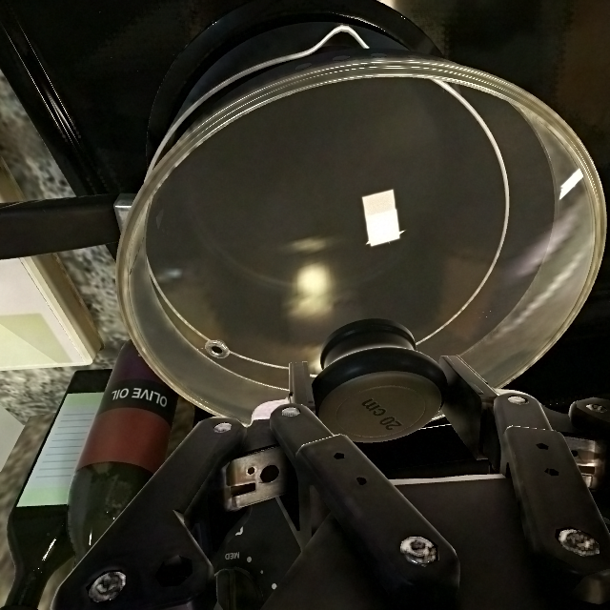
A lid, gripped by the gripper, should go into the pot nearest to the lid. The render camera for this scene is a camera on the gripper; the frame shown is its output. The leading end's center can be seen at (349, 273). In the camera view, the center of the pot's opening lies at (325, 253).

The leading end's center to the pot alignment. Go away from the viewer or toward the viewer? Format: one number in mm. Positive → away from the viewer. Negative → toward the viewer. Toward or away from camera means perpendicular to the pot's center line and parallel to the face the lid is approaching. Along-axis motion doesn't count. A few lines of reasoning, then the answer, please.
Leading end at (349, 273), pot at (325, 253)
Gap along the axis ≈ 34.5 mm
Pushed straight in, it lands at (341, 236)
Its miss has a component of 13.5 px toward the viewer
Scale that way ≈ 1.48 px/mm
Offset = 13.5 / 1.48 = 9.1 mm
Answer: 9.1

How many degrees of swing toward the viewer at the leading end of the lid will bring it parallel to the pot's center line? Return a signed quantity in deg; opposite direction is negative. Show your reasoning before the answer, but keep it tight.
If it were straight, the lid would be seen about 38° from end-on
It's seen about 40° from end-on
Its back end leans 40 - 38 = 2° away from the viewer, so its leading end points toward the viewer
Answer: -2
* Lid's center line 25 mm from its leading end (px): (357, 308)
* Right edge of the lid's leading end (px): (553, 234)
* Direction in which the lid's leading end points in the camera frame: [-0.06, -0.68, 0.73]
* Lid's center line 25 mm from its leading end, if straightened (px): (356, 307)
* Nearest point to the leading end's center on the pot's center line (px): (331, 291)
